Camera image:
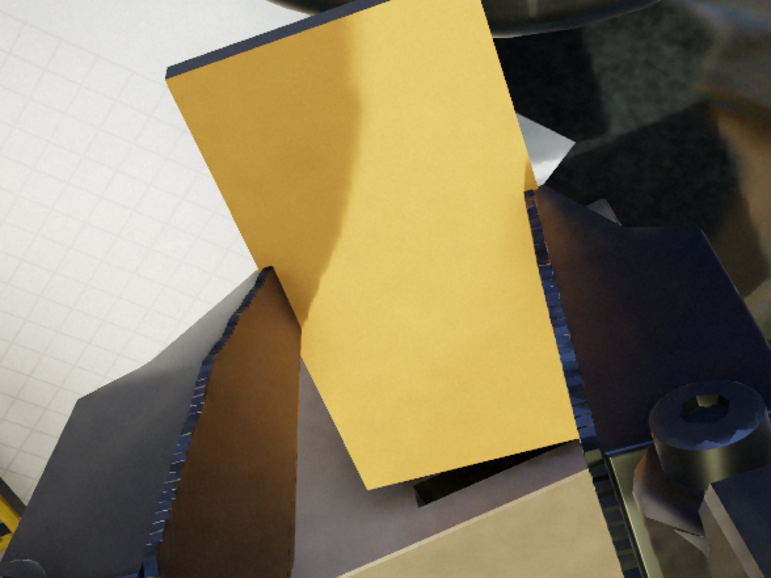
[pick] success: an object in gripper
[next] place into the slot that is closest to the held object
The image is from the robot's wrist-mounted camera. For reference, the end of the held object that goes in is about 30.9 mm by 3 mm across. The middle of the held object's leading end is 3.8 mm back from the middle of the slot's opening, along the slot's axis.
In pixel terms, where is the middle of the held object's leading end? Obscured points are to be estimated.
[488, 455]
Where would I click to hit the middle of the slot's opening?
[530, 446]
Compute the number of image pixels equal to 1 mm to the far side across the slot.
6.4
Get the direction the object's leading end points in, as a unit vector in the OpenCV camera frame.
[0.33, 0.84, 0.43]
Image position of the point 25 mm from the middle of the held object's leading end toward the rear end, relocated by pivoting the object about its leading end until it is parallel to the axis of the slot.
[406, 318]
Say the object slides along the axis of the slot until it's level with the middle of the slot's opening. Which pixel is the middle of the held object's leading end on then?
[499, 474]
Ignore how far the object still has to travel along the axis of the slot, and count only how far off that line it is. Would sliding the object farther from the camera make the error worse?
No
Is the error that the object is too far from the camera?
No
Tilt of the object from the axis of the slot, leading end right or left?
Left
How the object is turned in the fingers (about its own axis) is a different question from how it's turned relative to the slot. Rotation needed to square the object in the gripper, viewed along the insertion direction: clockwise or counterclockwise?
Clockwise
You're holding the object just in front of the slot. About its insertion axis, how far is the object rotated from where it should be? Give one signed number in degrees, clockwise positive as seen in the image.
+4°
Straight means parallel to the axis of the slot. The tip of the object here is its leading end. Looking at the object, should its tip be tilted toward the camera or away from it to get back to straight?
away
